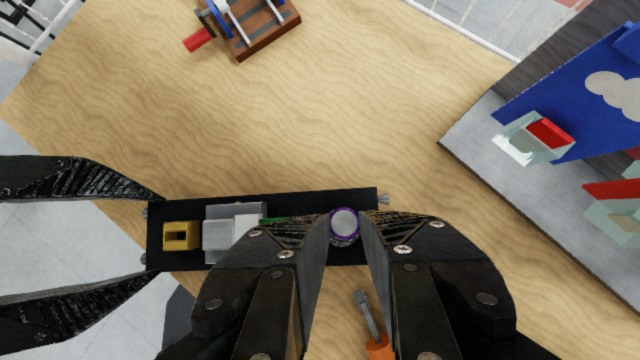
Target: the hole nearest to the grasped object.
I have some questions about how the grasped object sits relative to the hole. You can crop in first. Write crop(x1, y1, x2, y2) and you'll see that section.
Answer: crop(290, 190, 390, 290)
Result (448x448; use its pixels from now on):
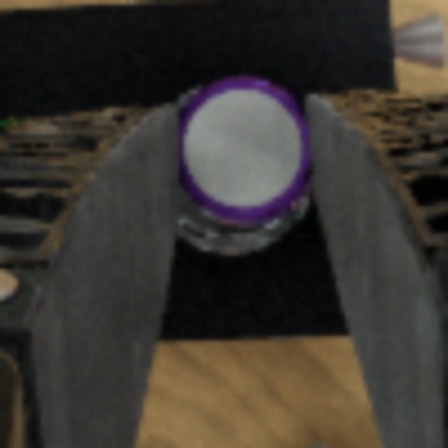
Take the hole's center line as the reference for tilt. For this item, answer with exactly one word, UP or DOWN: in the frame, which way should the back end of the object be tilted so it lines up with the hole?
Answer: DOWN
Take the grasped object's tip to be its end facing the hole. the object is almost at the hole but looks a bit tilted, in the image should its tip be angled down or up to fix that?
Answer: its tip should be angled up.
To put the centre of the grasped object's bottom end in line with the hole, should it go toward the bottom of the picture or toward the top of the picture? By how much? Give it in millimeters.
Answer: Down, 1.5 mm
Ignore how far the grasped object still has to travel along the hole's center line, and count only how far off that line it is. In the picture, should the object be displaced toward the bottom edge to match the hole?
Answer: Yes
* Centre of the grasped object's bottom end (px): (244, 157)
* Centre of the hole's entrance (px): (229, 167)
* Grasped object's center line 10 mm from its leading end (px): (242, 147)
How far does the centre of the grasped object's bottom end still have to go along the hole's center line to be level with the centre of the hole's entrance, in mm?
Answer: Can't tell exactly when looking along the axis: probably 0 to 8 mm. A side view would settle it.
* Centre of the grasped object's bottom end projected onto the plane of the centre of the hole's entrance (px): (244, 156)
